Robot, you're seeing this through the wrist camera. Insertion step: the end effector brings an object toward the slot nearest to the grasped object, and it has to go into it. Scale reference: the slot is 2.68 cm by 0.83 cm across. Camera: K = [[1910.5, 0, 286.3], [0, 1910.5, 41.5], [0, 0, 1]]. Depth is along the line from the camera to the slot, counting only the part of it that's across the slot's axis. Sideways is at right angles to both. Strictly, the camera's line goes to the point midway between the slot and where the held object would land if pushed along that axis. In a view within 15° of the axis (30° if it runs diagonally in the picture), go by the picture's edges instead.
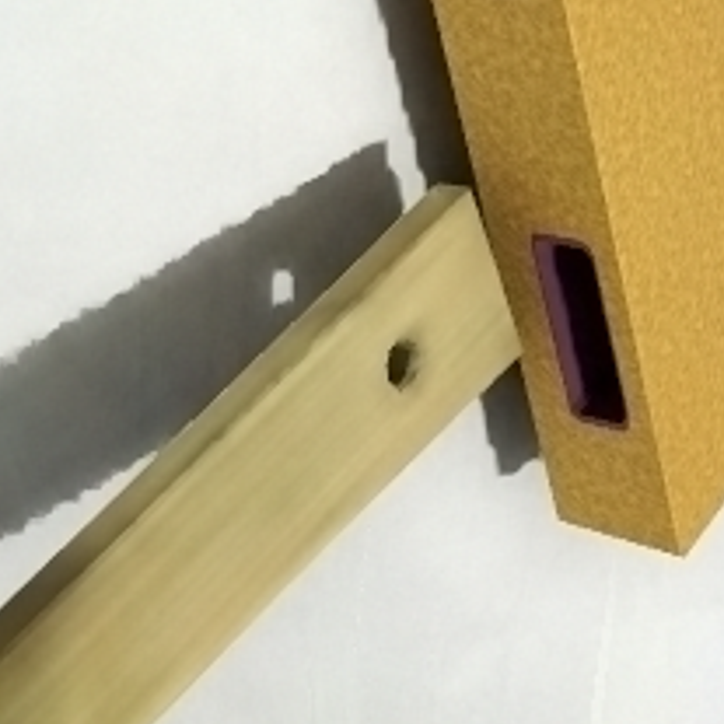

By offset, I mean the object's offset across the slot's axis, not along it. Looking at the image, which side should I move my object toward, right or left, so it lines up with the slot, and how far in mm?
Right, 14.4 mm
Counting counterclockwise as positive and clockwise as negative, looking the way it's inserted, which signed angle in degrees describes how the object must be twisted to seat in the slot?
-3°
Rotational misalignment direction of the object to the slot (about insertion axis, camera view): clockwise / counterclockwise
counterclockwise
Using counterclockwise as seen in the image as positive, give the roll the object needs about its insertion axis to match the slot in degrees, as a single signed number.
-3
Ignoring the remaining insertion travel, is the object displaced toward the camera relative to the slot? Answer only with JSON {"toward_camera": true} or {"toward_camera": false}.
{"toward_camera": true}
